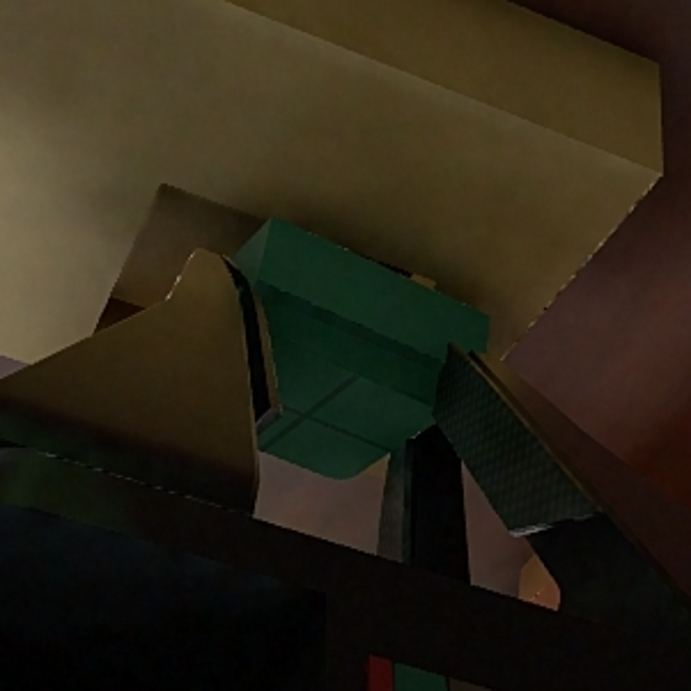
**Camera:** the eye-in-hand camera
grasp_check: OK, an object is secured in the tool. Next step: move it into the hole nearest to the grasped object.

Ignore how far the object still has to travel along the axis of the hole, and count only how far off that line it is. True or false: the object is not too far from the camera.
True
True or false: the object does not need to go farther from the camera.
False
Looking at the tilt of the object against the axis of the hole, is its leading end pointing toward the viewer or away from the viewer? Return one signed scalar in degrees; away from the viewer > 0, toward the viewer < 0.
-5
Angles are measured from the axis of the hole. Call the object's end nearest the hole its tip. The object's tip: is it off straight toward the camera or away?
Toward, by 5°.
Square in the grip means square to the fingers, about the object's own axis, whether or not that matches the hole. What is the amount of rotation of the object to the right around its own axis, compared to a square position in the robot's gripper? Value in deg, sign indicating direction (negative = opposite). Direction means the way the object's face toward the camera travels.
8
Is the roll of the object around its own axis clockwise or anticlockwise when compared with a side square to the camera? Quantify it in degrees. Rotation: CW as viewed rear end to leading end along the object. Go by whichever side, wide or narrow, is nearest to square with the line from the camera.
clockwise, 23°
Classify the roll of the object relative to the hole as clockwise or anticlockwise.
clockwise
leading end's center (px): [324, 320]
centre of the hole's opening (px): [254, 313]
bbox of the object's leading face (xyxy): [166, 214, 491, 408]
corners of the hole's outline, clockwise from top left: [161, 182], [437, 282], [333, 422], [88, 341]
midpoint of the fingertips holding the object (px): [319, 346]
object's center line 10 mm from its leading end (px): [311, 387]
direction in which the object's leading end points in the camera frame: [0.13, -0.77, 0.63]
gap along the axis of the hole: 2.0 mm
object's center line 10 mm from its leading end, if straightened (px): [312, 383]
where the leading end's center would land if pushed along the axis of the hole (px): [326, 308]
